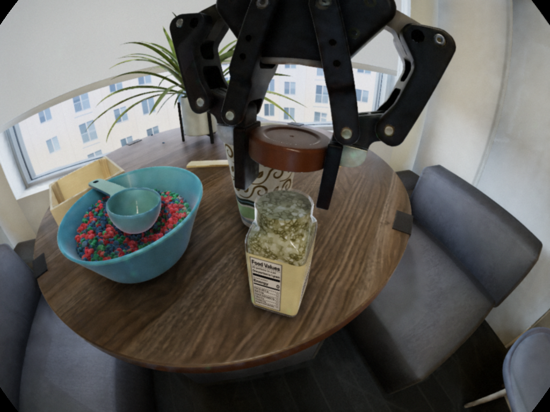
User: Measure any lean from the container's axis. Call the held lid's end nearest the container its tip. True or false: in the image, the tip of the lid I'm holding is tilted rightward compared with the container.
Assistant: False
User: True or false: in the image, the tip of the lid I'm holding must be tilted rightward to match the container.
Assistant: True
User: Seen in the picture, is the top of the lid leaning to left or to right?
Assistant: right
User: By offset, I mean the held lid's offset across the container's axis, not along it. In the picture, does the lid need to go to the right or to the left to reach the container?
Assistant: It needs to go to the left.
